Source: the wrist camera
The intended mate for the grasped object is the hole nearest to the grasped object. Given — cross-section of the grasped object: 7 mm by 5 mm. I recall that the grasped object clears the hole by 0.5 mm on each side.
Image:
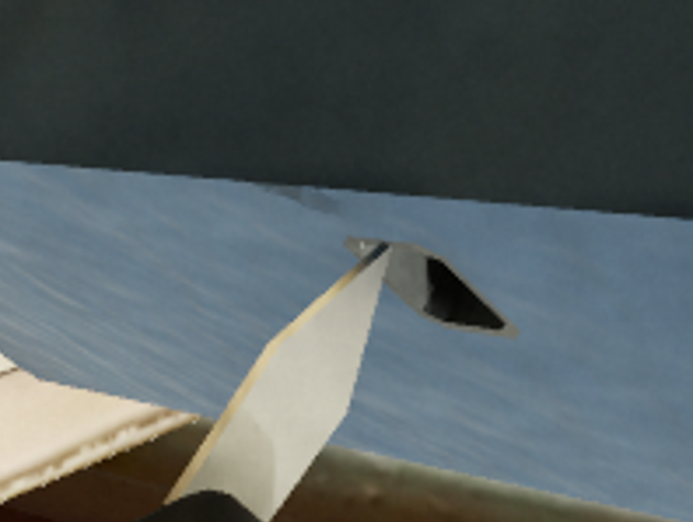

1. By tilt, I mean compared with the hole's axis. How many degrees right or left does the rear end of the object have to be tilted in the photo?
6° right.
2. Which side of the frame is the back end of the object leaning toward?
Left
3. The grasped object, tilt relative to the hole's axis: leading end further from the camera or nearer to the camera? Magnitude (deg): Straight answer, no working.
2 deg nearer
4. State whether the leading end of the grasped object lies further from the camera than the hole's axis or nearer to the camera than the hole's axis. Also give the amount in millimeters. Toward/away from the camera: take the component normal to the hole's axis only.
5.7 mm nearer
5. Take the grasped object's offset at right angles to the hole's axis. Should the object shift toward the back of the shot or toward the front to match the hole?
Toward the back
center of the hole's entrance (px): (431, 287)
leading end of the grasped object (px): (387, 244)
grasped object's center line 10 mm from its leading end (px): (281, 407)
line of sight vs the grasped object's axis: 72 deg
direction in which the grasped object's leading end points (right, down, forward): [0.55, -0.80, 0.25]
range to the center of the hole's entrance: 11.1 cm
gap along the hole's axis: 0.9 mm
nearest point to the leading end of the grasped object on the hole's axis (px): (424, 303)
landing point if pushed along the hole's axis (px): (395, 228)
